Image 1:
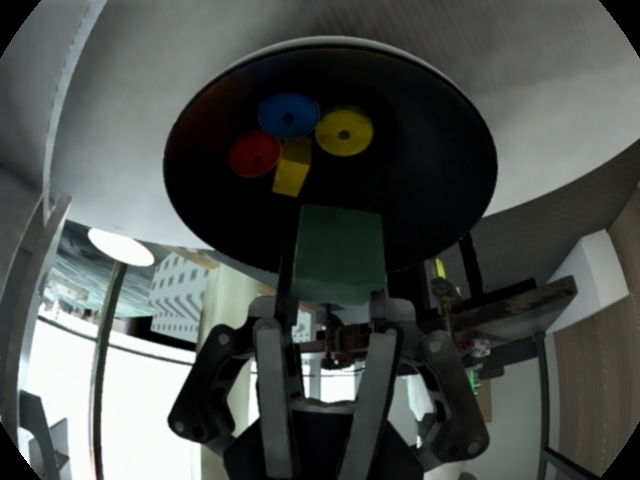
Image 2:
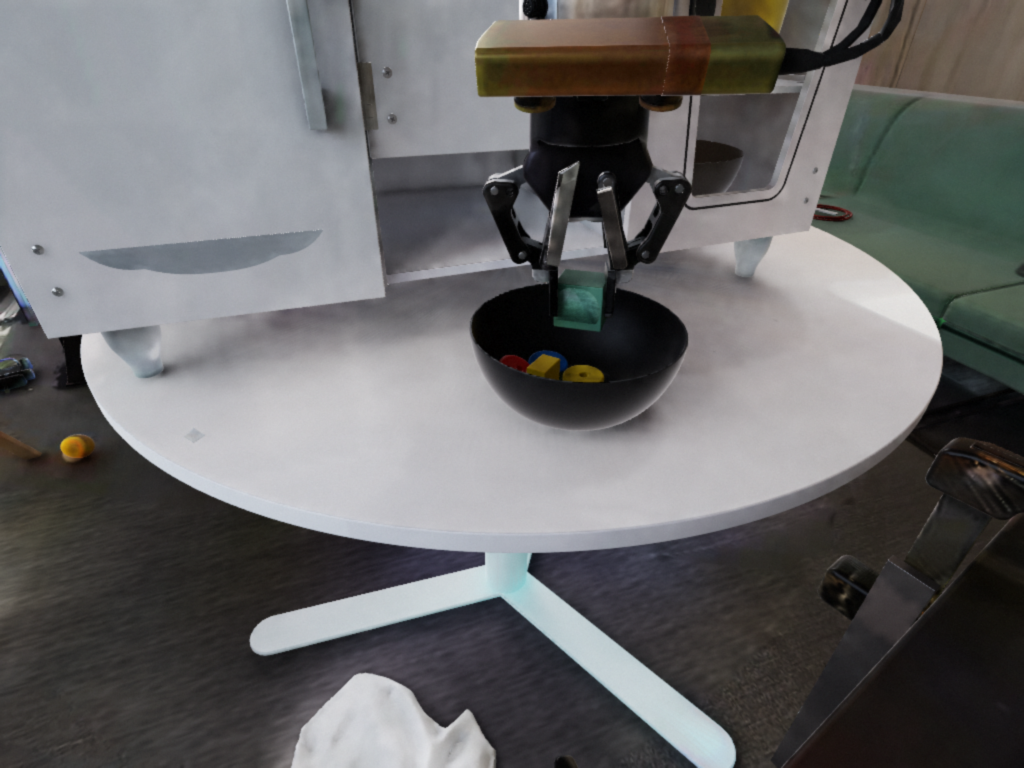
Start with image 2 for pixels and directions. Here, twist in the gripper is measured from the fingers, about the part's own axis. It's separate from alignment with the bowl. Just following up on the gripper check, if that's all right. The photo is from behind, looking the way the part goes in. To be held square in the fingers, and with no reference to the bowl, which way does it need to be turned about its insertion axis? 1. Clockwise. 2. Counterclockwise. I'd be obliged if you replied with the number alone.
2
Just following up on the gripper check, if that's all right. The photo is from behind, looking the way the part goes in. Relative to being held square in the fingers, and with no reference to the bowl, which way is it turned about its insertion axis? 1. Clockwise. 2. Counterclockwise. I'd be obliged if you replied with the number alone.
1
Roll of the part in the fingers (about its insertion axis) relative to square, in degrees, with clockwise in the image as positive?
14°
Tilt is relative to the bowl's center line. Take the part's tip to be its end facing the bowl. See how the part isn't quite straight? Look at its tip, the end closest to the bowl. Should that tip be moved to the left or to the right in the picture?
Left
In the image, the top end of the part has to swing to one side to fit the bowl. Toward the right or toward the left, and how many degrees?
Toward the right, 2°
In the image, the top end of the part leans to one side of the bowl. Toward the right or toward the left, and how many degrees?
Toward the left, 2°
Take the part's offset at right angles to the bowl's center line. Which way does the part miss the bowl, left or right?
right
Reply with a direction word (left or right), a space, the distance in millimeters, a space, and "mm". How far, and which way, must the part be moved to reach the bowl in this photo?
left 2.8 mm
